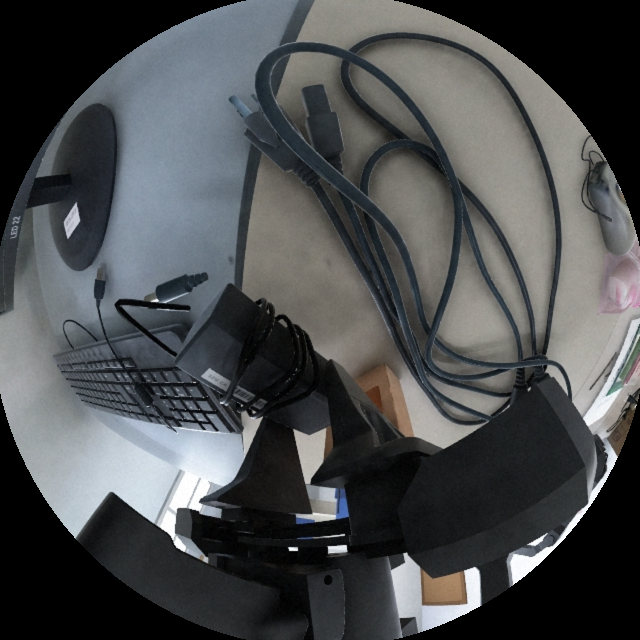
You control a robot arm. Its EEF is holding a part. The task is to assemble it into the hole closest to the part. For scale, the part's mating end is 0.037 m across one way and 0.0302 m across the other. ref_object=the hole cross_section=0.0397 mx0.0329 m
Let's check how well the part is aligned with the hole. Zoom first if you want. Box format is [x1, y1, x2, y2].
[40, 230, 430, 620]
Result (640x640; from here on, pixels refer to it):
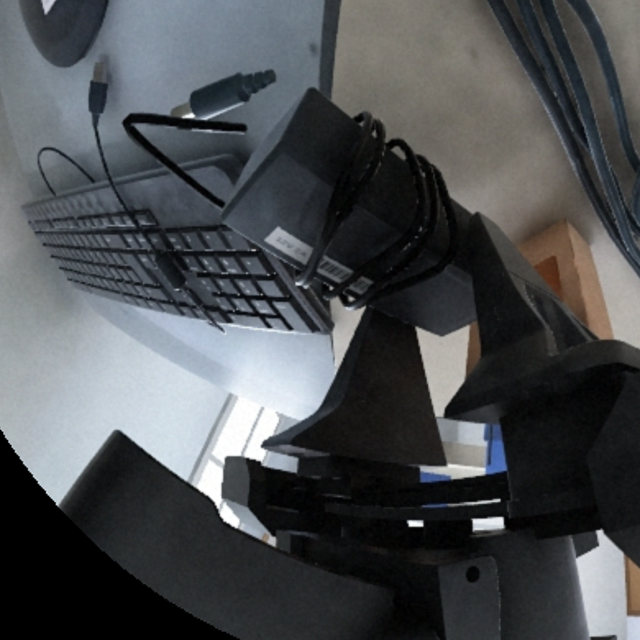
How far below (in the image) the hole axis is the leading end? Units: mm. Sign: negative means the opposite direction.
8.1
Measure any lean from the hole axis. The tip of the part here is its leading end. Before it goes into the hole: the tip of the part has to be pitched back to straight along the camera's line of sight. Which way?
Toward the lens
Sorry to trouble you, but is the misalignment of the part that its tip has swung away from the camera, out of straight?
Yes
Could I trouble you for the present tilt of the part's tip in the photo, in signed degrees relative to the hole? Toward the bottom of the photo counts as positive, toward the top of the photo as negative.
-7°
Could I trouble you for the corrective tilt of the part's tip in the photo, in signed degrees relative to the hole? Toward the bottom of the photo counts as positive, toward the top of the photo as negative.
+7°
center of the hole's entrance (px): (520, 301)
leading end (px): (474, 288)
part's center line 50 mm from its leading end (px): (373, 228)
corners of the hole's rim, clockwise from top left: (485, 291), (555, 253), (565, 311), (481, 348)
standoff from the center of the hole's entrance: 22.7 mm
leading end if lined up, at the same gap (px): (486, 272)
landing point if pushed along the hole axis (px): (509, 317)
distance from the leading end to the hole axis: 8.2 mm
